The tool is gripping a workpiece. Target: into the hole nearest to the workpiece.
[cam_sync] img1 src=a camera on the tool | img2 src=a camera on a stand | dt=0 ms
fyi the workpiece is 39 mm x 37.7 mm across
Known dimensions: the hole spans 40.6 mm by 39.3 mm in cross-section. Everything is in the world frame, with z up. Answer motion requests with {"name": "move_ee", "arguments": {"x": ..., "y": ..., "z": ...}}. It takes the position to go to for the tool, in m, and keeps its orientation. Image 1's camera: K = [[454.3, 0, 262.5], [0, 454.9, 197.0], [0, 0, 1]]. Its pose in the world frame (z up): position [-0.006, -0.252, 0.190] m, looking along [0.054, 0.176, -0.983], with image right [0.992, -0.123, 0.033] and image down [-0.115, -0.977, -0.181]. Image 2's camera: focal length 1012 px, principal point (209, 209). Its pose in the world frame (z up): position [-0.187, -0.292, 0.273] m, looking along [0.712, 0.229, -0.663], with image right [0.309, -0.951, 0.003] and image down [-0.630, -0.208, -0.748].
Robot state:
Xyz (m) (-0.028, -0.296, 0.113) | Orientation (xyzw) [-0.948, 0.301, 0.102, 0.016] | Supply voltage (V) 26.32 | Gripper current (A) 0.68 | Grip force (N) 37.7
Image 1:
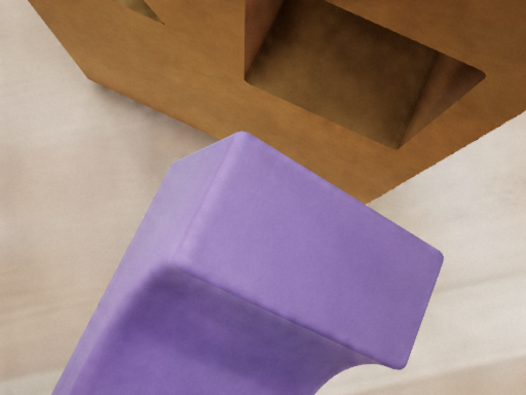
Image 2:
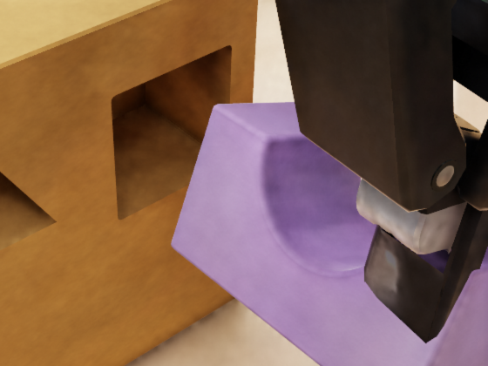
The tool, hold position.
{"name": "move_ee", "arguments": {"x": -0.028, "y": -0.296, "z": 0.113}}
